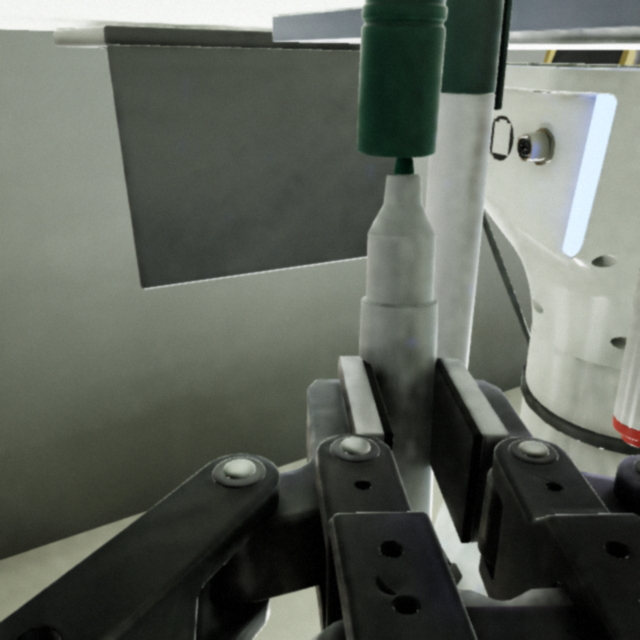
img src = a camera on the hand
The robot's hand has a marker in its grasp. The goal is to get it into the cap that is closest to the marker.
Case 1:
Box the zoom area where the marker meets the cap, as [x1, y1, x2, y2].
[320, 100, 500, 280]
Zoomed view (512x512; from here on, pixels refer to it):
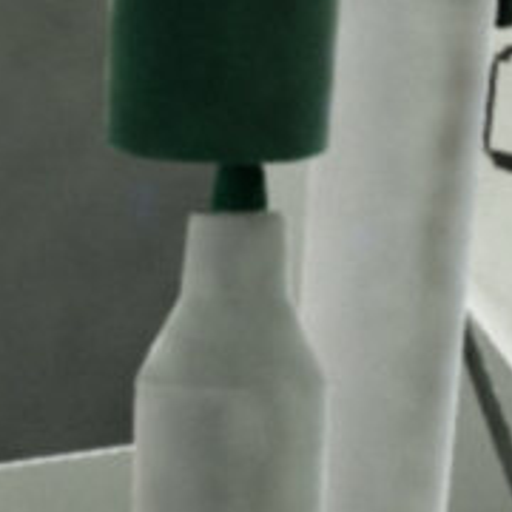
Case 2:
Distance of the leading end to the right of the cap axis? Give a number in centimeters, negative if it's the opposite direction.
0.2
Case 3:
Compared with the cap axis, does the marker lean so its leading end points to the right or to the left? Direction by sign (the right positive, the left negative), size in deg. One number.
-1
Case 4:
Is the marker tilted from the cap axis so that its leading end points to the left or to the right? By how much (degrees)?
Left, 1°
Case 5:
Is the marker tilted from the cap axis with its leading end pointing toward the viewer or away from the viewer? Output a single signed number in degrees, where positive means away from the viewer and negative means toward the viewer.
8
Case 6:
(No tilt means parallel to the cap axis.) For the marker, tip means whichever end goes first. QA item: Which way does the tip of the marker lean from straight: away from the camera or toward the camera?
The tip leans 8° away from the camera.
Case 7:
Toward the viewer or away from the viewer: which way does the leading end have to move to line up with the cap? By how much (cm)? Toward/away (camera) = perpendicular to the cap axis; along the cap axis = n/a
0.0 cm
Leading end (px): (240, 154)
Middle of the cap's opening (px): (215, 147)
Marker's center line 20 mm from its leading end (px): (232, 433)
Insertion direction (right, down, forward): [0.01, -0.94, -0.35]
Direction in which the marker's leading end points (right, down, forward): [0.00, -0.98, -0.22]
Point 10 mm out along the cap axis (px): (209, 286)
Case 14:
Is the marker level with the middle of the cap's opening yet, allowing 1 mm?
Yes
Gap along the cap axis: 0.0 cm
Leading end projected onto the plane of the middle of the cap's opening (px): (240, 147)
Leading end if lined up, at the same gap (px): (215, 154)
